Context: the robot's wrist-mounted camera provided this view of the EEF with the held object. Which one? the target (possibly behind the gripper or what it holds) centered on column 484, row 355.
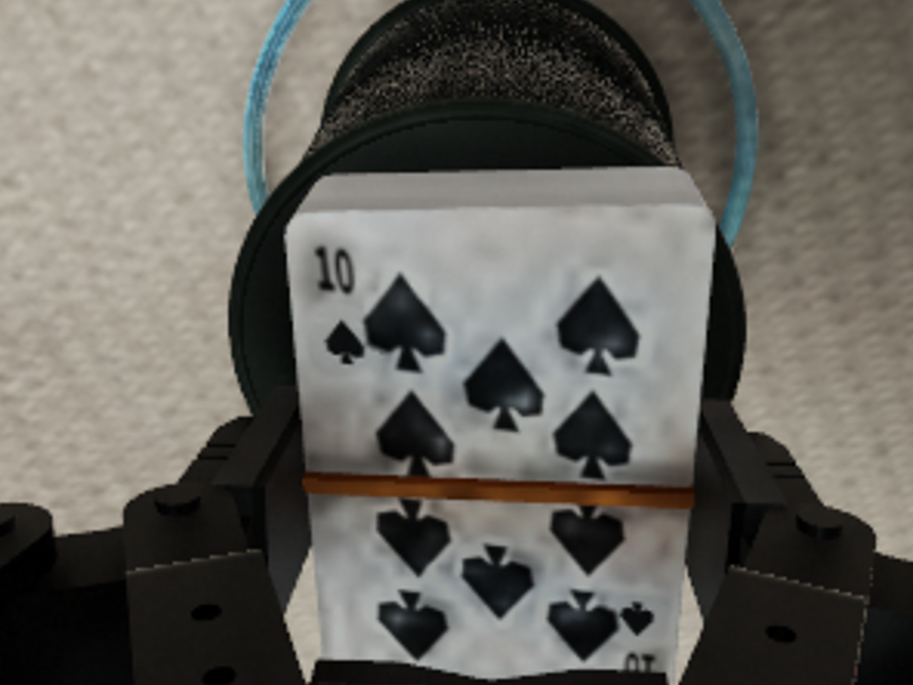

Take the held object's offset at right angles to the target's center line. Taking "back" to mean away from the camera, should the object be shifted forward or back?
forward
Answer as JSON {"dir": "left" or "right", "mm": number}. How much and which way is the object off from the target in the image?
{"dir": "right", "mm": 3.6}
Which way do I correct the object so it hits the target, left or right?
left
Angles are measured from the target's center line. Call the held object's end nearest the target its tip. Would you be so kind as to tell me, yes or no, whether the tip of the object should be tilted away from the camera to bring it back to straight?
No
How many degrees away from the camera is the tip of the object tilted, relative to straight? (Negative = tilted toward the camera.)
5°
